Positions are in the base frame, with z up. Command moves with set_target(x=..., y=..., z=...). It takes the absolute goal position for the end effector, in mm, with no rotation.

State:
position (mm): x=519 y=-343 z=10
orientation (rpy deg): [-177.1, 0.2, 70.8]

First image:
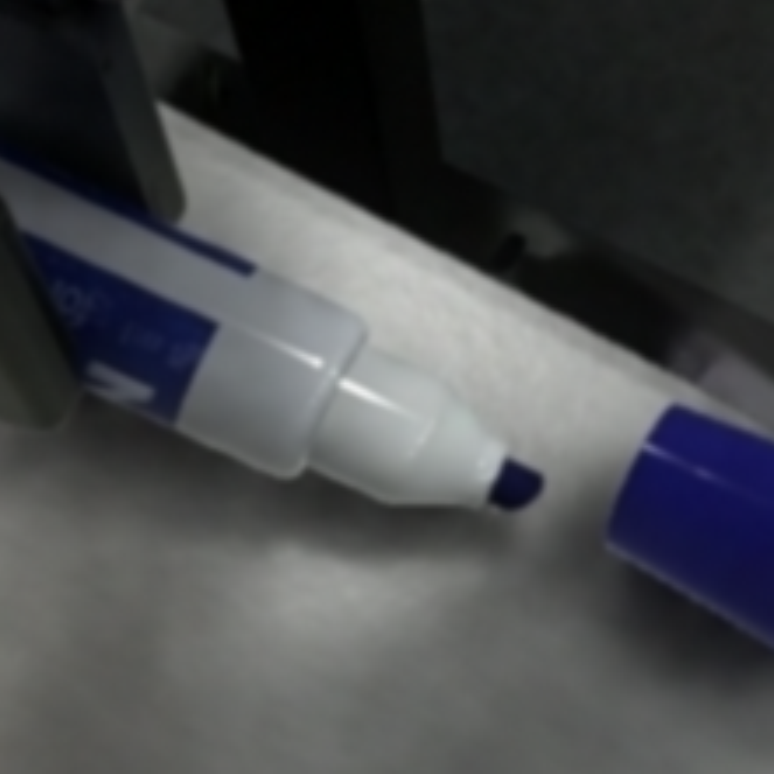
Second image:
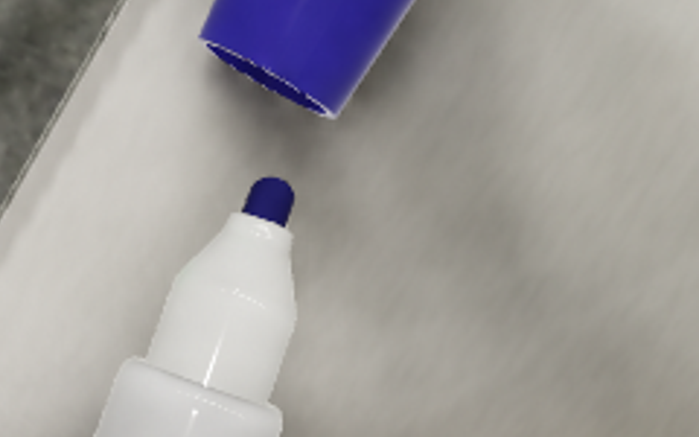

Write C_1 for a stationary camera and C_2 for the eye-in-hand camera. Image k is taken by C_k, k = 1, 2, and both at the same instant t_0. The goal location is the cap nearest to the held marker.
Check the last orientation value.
[-177.1, 0.2, 70.8]
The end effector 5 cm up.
set_target(x=519, y=-343, z=60)
